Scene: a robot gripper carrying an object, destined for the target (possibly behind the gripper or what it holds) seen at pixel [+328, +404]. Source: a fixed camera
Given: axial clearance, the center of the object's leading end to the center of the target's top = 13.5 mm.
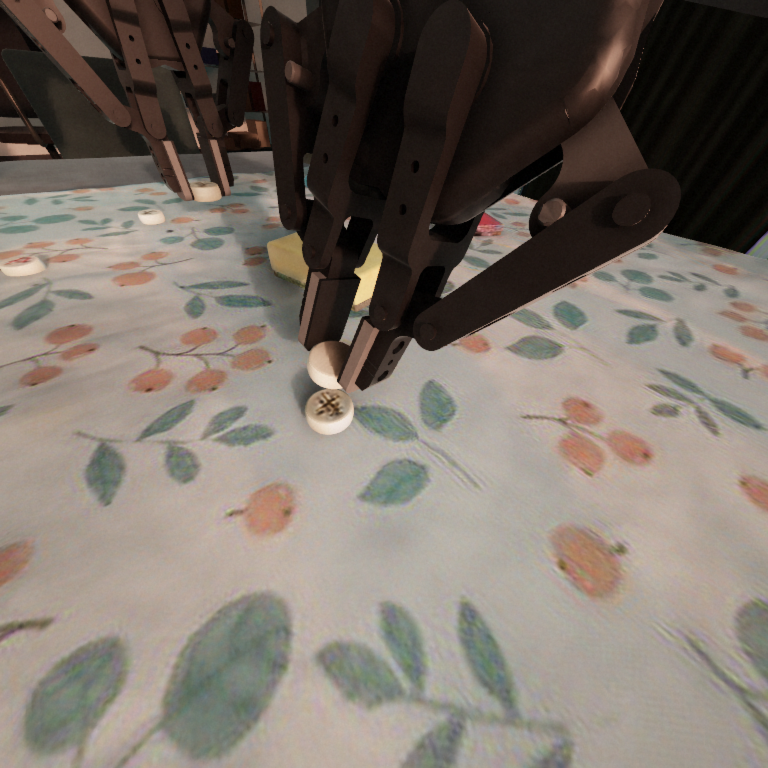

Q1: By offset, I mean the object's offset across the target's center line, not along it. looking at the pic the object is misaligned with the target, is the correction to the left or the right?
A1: to the left
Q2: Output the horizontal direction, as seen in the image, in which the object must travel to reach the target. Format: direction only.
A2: left
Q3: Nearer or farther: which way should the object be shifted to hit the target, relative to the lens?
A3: Nearer
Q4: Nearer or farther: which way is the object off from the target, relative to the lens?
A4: Farther
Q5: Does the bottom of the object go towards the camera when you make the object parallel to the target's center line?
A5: yes
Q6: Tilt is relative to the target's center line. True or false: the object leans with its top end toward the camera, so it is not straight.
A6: True
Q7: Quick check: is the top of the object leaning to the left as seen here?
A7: No.
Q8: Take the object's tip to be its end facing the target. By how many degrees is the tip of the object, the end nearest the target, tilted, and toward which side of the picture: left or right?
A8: 9° to the left
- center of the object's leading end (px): (332,371)
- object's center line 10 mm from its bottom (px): (334,357)
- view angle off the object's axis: 41 degrees
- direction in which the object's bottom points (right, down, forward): [-0.23, 0.61, 0.76]
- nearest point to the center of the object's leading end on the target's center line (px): (326,386)
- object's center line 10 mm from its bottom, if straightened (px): (331,355)
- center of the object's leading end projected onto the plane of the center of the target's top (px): (334,389)
